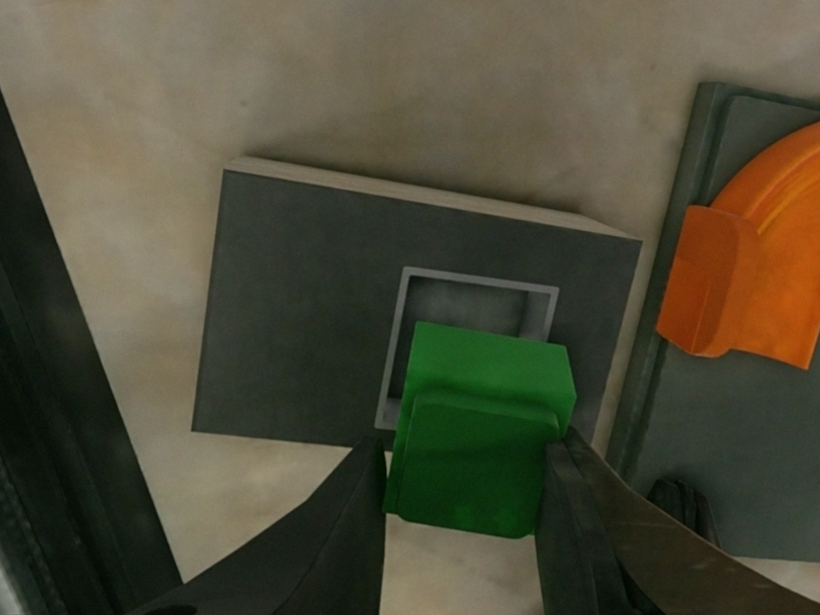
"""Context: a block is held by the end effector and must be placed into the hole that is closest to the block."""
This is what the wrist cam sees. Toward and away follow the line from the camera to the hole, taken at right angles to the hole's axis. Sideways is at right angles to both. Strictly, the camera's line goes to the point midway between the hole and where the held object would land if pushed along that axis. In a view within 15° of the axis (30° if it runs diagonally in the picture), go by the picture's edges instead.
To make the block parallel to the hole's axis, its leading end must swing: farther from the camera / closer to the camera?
Farther
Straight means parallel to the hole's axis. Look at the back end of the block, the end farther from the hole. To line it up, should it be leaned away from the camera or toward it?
Toward it
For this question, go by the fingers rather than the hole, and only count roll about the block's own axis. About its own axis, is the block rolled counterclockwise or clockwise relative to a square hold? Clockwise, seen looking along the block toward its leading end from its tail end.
Clockwise
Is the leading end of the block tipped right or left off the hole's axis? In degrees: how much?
15° right
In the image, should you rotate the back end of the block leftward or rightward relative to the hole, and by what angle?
Rightward, 15°
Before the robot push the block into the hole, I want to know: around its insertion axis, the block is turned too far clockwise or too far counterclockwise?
Too far counterclockwise
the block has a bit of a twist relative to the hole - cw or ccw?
ccw
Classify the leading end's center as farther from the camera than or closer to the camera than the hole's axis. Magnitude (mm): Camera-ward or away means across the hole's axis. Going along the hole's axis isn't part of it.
5.5 mm farther
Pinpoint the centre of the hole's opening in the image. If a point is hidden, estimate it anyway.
(466, 358)
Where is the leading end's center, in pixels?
(475, 399)
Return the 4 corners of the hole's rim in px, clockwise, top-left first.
(409, 272), (551, 294), (518, 436), (382, 421)
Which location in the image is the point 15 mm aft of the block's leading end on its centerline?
(476, 442)
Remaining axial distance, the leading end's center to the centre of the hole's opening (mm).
8.2 mm
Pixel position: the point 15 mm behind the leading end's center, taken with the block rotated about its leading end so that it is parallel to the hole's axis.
(493, 430)
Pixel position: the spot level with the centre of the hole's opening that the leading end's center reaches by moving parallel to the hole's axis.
(467, 385)
